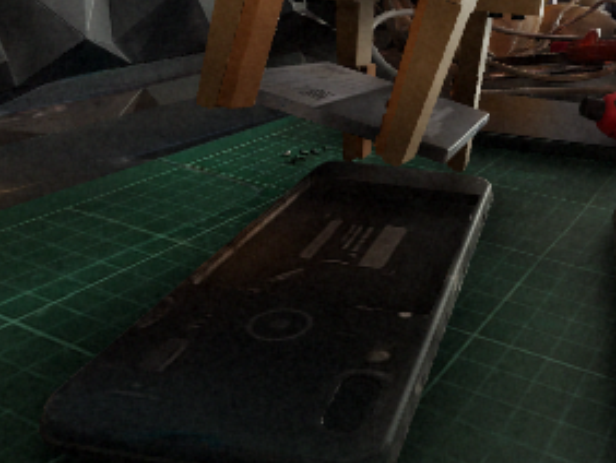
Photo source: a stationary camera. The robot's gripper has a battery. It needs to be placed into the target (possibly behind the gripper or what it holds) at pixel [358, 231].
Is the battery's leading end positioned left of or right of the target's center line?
Right

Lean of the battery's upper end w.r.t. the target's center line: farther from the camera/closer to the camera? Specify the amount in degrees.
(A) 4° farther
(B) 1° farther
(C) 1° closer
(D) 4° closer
A

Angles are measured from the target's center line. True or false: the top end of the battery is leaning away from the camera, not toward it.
True

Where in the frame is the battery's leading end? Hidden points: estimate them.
(372, 109)

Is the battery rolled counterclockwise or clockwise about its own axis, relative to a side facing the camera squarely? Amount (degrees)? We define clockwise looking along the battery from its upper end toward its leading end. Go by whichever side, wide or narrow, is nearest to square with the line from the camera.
14° clockwise

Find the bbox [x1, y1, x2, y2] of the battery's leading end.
[209, 71, 487, 165]

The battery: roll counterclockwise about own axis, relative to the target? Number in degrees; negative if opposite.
-1

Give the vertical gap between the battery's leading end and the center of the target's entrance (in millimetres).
39

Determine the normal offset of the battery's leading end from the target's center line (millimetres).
3
